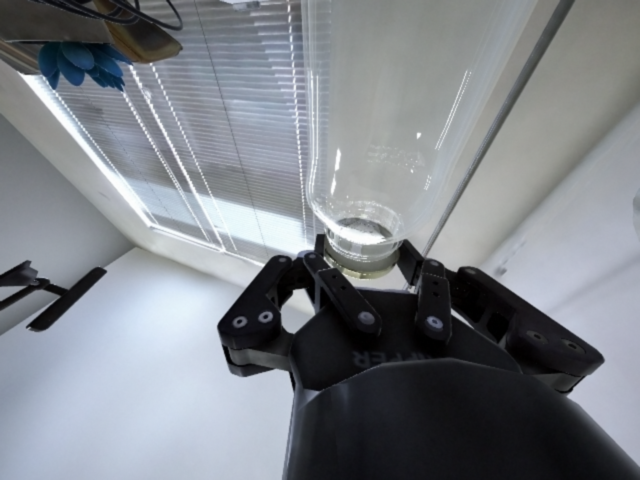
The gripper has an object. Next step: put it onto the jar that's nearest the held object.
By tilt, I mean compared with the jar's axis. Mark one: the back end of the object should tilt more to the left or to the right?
right
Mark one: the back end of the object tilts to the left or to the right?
left
